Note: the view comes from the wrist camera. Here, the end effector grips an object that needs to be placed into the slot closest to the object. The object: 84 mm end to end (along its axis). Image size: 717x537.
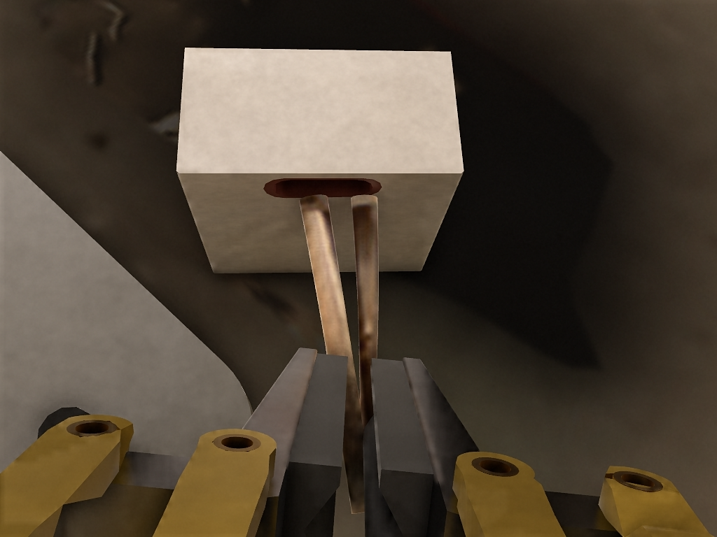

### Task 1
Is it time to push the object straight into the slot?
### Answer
Not yet. Swing the object's rear end 4° left and 2° away from the camera, pivoting on its leading end. Shift the object 4 mm left. Then guide it straight in.
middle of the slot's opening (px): [322, 188]
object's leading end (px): [338, 196]
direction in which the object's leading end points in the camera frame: [-0.10, -0.91, 0.40]
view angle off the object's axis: 60°
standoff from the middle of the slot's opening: 2 mm
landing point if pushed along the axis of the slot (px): [337, 191]
